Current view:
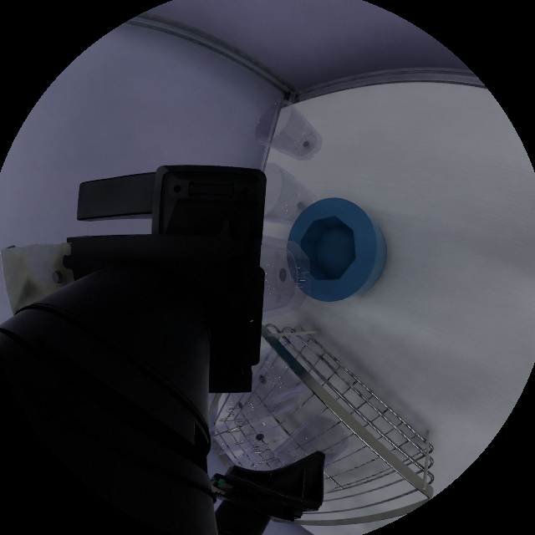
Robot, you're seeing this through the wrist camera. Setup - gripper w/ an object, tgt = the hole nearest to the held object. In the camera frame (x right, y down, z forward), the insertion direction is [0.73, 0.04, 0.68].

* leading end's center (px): (289, 276)
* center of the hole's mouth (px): (325, 248)
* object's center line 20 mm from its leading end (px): (270, 276)
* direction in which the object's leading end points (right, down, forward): [0.89, 0.00, 0.46]
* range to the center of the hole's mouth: 23.0 cm
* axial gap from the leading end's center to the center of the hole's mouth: 59 mm
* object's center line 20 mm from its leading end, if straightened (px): (274, 276)
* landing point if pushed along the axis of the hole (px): (321, 276)
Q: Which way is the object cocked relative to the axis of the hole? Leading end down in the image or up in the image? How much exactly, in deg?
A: up, 4°
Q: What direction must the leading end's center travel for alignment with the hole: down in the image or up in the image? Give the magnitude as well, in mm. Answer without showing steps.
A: up, 33 mm
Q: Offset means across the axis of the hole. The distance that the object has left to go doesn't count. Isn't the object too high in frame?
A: No
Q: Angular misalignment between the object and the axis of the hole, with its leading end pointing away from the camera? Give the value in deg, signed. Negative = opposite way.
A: -15
